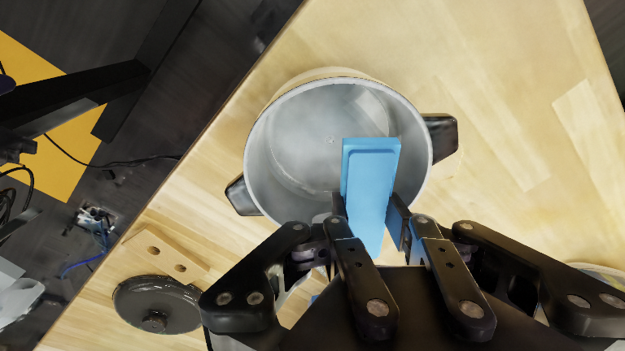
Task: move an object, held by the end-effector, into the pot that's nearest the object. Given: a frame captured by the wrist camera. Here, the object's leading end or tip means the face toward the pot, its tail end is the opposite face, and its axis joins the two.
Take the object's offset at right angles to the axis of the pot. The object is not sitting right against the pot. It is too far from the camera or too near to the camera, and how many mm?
Too far from the camera, by 21.5 mm.
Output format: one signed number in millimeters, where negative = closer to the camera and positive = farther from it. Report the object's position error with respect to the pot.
21.5
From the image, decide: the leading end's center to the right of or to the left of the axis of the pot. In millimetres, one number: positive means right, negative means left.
11.6
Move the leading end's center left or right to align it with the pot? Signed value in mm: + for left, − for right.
11.6
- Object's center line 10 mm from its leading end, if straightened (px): (365, 210)
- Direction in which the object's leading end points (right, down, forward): [0.02, -0.56, 0.83]
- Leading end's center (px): (362, 200)
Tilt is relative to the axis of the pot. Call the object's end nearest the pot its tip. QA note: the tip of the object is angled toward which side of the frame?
Right
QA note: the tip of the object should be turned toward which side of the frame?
Left
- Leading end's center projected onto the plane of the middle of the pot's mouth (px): (361, 196)
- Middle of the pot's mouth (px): (337, 176)
